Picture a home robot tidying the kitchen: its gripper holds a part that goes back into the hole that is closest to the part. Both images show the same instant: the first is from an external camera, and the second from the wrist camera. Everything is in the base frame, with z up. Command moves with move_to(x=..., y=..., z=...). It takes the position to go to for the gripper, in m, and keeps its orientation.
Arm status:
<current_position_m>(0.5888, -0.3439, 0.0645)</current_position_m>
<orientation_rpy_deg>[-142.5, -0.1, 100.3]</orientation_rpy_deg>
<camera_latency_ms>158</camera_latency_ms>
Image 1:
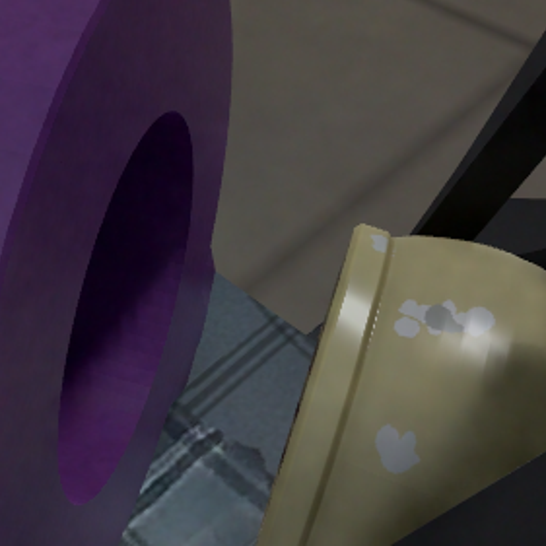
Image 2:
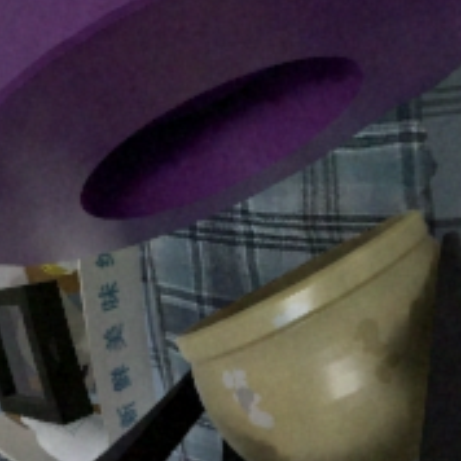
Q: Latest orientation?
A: [-142.5, -0.1, 100.3]
